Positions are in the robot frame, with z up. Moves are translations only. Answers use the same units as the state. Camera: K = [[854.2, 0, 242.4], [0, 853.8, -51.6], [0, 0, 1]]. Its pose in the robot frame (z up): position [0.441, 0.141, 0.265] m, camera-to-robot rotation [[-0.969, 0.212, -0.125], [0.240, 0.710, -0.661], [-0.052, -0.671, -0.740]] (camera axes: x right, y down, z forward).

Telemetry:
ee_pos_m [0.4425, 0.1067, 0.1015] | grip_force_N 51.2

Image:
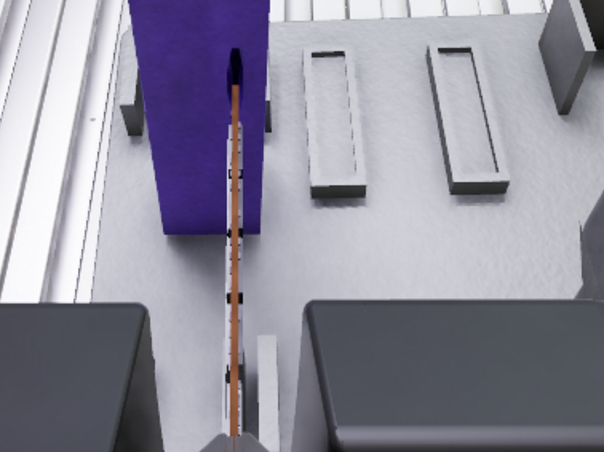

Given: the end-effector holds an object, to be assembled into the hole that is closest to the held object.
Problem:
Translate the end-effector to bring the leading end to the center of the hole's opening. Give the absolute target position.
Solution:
[0.4398, 0.0941, 0.0976]
